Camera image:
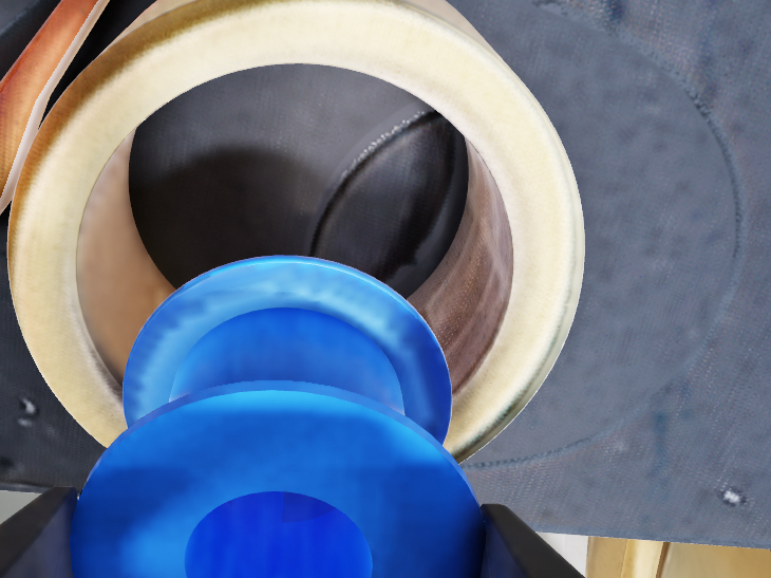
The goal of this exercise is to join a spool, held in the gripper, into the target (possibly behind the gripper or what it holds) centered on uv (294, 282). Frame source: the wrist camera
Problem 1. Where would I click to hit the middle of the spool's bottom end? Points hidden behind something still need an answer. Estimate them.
(287, 401)
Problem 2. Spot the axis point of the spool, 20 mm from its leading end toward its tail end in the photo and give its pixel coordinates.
(283, 487)
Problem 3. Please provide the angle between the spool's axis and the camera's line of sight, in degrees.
34.9
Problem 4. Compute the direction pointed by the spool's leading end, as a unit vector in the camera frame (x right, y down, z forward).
[0.03, -0.41, 0.91]
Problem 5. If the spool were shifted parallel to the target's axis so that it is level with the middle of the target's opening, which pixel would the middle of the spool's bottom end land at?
(291, 312)
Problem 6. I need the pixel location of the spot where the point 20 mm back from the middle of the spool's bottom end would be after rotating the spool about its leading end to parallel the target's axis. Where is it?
(283, 484)
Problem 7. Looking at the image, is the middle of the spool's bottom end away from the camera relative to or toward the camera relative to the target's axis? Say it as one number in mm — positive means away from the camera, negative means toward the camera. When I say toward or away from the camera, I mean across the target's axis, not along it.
+6.2
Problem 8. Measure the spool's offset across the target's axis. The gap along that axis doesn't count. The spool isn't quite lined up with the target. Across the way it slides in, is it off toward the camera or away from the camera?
away
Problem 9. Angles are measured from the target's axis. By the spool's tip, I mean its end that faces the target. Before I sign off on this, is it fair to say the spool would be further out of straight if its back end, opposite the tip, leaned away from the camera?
Yes
